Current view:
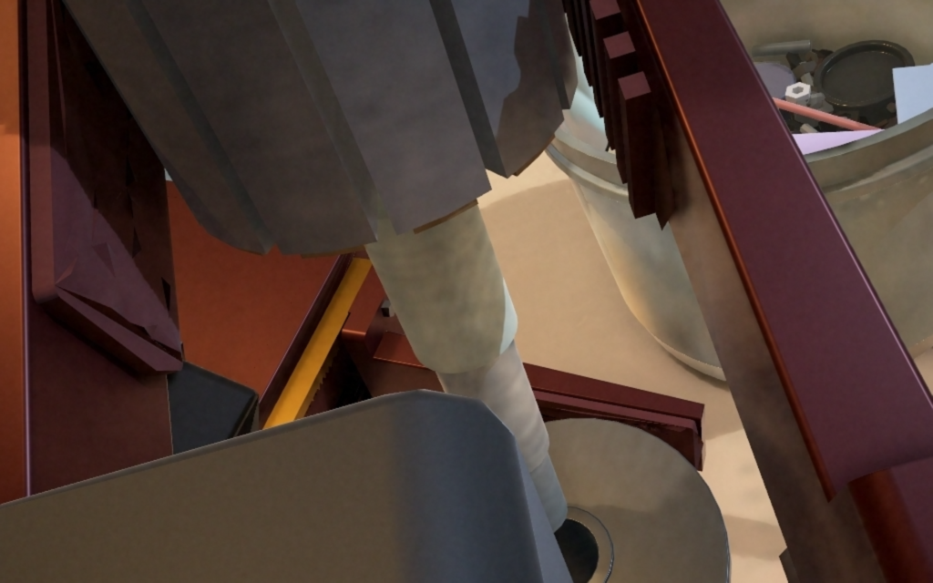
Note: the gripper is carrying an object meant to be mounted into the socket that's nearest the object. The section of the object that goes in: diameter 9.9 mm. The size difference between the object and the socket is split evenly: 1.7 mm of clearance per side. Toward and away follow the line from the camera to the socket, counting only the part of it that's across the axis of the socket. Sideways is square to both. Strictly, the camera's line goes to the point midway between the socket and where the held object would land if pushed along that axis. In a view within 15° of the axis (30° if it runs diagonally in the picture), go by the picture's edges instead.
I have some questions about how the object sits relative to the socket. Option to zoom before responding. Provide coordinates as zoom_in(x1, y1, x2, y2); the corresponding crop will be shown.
zoom_in(440, 353, 670, 583)
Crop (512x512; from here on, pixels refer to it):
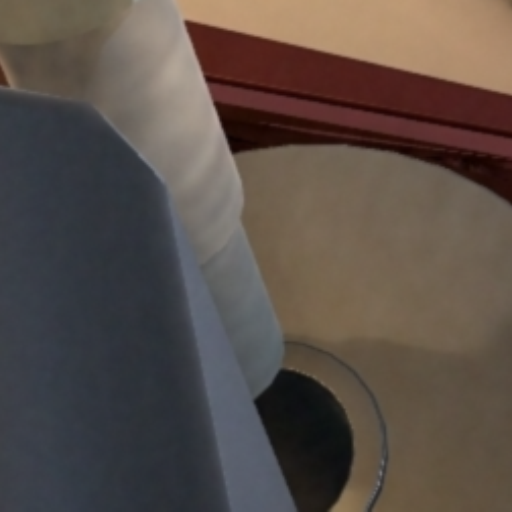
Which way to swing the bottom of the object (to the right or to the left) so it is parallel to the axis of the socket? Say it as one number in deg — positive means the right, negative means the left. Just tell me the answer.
6
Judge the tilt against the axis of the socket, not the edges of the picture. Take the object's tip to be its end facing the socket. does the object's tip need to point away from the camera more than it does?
yes
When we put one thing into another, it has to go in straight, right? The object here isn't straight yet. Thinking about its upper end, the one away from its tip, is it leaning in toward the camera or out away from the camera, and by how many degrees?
Out away from the camera, 3 degrees.
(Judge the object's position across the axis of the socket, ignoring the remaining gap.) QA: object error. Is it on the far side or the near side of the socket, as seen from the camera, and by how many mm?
Far side, 6.8 mm
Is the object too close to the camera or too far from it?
Too far
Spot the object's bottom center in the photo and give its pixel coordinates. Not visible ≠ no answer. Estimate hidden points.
(222, 361)
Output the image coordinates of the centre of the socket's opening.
(260, 454)
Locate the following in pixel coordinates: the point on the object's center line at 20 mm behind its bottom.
(156, 200)
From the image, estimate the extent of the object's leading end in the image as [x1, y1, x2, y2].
[158, 306, 287, 419]
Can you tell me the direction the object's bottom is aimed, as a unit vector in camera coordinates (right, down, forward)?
[0.28, 0.72, 0.64]
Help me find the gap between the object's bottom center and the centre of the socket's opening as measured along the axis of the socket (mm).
2.5
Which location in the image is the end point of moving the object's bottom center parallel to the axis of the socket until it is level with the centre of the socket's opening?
(232, 377)
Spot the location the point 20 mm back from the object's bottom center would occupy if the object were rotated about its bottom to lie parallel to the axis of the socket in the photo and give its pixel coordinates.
(138, 224)
